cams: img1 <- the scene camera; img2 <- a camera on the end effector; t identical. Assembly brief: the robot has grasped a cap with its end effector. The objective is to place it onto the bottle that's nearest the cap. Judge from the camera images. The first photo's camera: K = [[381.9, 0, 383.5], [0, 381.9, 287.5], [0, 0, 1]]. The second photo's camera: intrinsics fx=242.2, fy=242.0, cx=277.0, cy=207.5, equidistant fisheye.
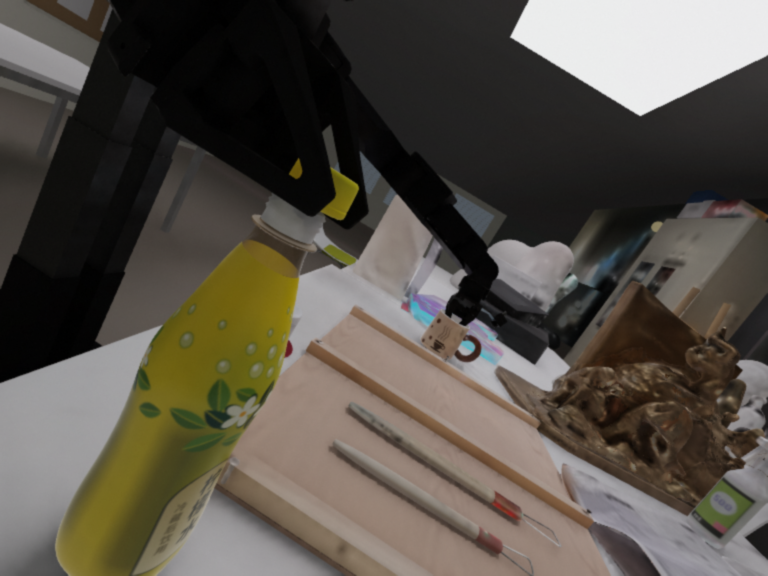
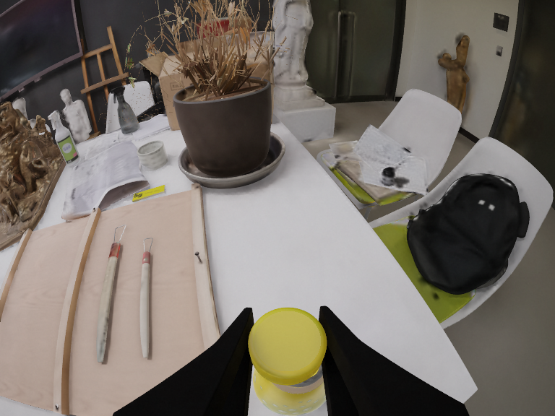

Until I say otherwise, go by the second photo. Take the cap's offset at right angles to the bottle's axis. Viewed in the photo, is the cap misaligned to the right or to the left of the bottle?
Left
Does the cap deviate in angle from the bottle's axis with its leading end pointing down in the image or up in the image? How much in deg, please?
1° down
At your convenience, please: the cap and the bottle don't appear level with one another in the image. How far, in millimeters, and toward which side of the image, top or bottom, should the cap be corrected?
Toward the bottom, 2 mm
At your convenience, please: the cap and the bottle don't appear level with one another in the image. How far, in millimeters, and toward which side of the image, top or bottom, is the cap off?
Toward the top, 2 mm
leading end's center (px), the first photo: (313, 203)
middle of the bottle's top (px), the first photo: (301, 203)
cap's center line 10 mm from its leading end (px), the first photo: (323, 184)
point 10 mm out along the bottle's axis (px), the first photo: (311, 183)
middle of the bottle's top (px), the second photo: (299, 356)
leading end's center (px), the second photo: (287, 351)
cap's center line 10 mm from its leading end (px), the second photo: (287, 345)
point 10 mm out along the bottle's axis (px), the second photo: (300, 352)
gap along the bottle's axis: 2 mm
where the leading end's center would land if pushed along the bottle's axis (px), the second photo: (286, 352)
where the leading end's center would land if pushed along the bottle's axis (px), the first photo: (311, 207)
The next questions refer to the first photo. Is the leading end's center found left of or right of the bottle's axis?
right
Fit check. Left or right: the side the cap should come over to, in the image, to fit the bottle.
Left
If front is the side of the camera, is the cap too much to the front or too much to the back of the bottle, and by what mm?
Too much to the back, 3 mm.
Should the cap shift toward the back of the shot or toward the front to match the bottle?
Toward the front
